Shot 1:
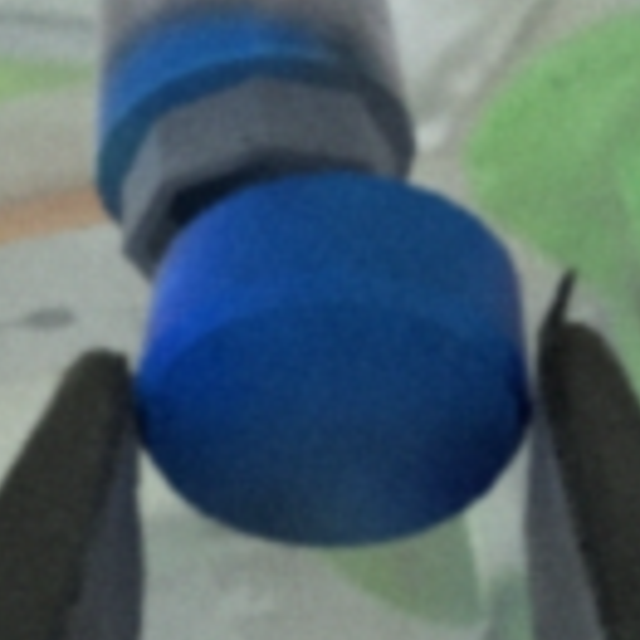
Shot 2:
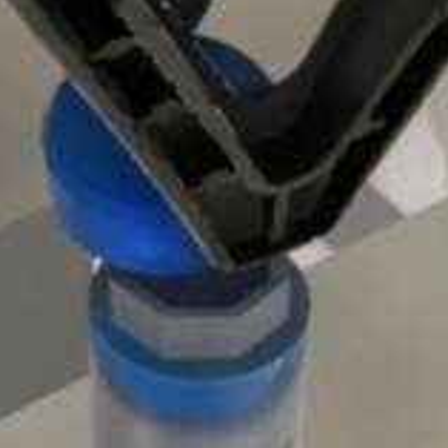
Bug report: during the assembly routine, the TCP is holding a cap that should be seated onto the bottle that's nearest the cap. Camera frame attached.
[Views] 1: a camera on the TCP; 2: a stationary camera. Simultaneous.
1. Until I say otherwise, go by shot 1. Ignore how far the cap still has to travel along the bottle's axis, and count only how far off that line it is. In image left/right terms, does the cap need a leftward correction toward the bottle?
Yes
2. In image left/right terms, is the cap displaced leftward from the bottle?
No
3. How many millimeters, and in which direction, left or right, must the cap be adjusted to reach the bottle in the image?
4.5 mm, left
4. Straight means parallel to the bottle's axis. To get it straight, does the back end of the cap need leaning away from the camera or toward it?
Away from the camera
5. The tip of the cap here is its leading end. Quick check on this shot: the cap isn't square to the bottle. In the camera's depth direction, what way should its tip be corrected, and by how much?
Toward the camera, 8°
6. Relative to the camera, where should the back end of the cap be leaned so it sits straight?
Away from the camera
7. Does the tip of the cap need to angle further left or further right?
Further left
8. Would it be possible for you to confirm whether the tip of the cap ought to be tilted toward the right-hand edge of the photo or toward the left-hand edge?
It ought to be tilted toward the left-hand edge.
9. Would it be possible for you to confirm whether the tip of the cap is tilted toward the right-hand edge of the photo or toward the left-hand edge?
It is tilted toward the right-hand edge.
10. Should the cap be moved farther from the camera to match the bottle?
Yes
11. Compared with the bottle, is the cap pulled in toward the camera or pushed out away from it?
Pulled in
